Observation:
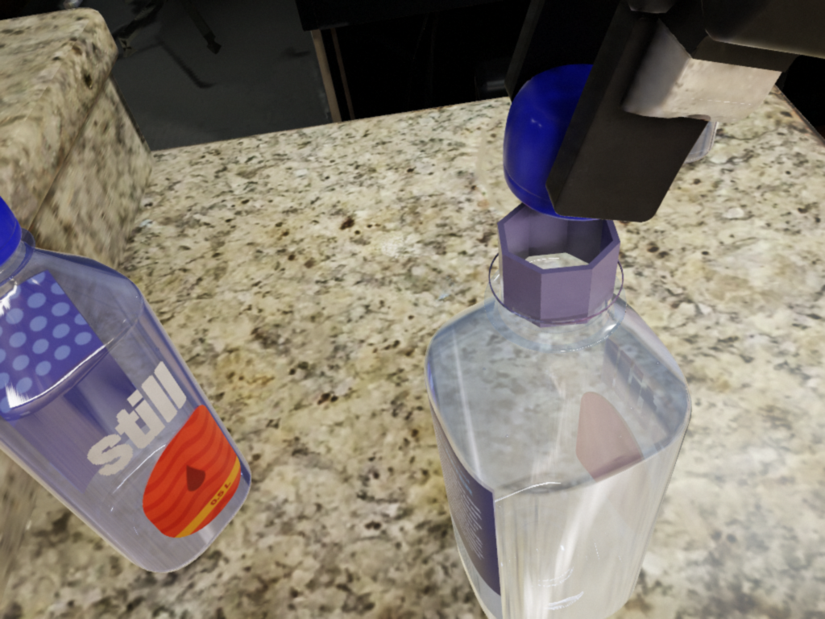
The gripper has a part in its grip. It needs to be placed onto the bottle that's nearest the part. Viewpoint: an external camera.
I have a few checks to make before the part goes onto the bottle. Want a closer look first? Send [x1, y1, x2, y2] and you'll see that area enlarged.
[410, 80, 690, 360]
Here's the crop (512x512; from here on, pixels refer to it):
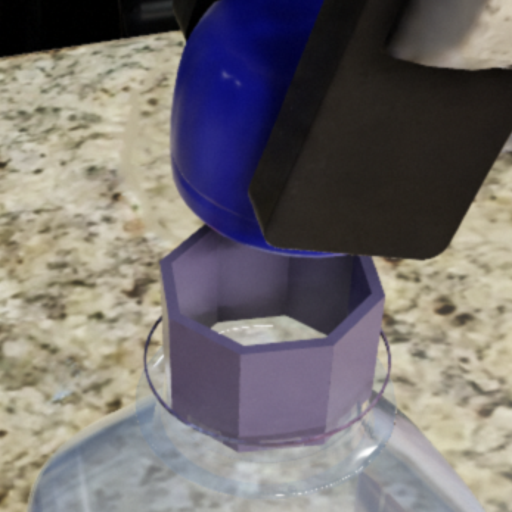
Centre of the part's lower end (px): x=298, y=178
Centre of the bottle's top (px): x=268, y=277
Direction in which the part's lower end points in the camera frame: [0.04, 0.65, 0.75]
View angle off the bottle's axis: 49 degrees
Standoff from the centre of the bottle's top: 4.6 mm
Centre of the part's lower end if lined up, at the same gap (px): x=269, y=247
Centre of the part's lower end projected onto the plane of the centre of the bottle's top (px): x=296, y=208
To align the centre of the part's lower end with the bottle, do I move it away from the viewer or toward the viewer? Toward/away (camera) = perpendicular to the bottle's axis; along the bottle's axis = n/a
Toward
